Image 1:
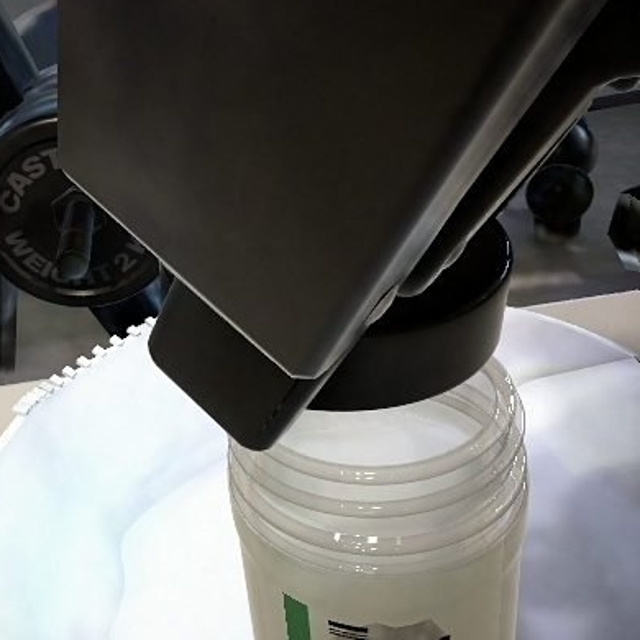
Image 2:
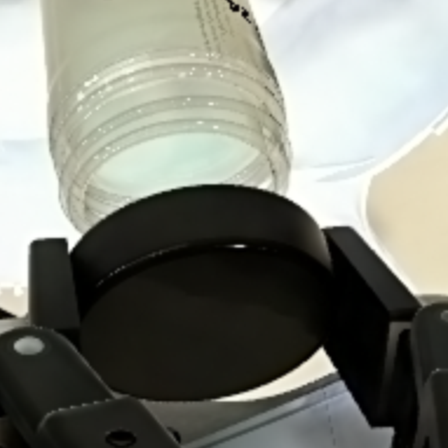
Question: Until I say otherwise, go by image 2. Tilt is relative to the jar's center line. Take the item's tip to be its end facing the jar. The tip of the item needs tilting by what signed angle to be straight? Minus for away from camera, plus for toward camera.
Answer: +5.8°

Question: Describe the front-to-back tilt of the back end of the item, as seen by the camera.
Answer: Leaning toward the camera

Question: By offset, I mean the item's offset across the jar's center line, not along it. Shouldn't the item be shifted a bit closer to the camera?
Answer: Yes
